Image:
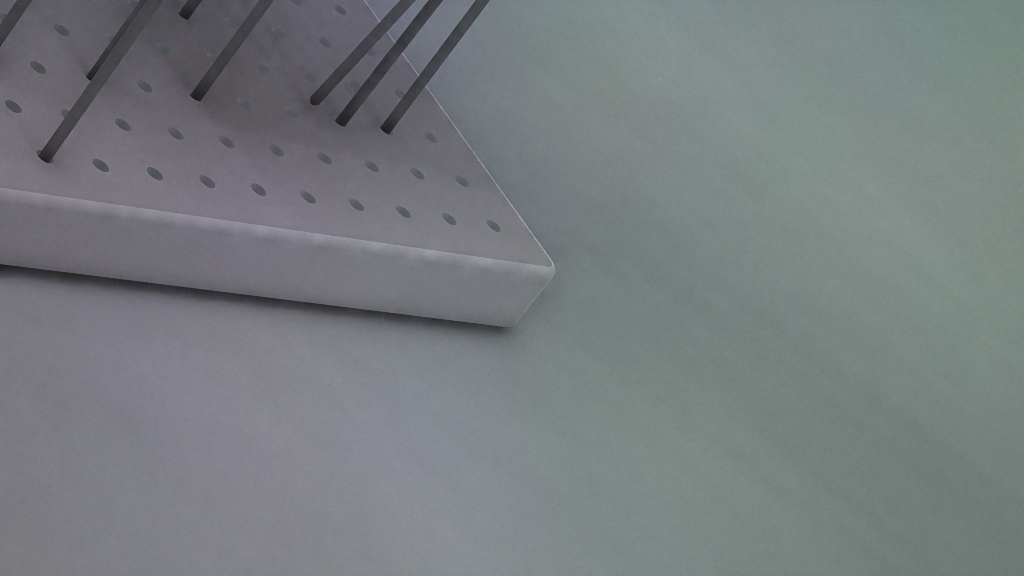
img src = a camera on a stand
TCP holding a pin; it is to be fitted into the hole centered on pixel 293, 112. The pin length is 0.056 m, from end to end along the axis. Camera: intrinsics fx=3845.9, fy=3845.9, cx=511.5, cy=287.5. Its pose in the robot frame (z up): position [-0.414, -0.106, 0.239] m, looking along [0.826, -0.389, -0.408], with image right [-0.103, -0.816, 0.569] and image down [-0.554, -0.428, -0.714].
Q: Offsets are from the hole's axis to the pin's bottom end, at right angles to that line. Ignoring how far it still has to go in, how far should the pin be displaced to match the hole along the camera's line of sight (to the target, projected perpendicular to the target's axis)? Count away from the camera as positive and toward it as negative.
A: -5 mm
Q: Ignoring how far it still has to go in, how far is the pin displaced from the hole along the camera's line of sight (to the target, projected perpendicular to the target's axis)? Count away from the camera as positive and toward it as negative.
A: +5 mm
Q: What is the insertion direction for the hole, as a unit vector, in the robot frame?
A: [0.00, 0.00, -1.00]
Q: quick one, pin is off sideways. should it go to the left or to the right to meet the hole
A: to the left
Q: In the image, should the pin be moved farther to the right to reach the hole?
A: No
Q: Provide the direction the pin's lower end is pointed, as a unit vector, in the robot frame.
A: [0.11, 0.06, -0.99]
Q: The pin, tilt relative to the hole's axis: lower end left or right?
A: Left
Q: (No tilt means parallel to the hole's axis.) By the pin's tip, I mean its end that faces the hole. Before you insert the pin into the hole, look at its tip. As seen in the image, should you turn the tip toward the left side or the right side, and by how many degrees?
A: The right side, 5 degrees
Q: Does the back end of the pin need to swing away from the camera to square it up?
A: Yes
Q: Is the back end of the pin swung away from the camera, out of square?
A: No
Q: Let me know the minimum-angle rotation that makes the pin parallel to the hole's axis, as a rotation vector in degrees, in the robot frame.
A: [-3, 6, 0]
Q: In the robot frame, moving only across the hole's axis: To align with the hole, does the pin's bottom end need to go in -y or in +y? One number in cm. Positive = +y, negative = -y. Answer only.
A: 0.3
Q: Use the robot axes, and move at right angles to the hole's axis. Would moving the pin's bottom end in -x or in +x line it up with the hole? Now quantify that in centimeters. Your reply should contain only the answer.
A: -x, 0.5 cm
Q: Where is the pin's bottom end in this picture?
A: x=312, y=103
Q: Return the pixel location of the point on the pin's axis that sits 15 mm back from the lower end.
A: x=374, y=35
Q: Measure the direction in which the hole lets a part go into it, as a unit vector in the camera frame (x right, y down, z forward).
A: [-0.57, 0.71, 0.41]
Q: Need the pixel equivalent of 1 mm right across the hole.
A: 6.9
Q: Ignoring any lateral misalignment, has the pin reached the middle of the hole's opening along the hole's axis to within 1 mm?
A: Yes
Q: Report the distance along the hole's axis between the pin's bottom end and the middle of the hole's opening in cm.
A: 0.1 cm
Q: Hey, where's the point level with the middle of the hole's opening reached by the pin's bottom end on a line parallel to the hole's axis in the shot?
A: x=309, y=106
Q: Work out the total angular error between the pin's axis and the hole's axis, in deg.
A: 7°
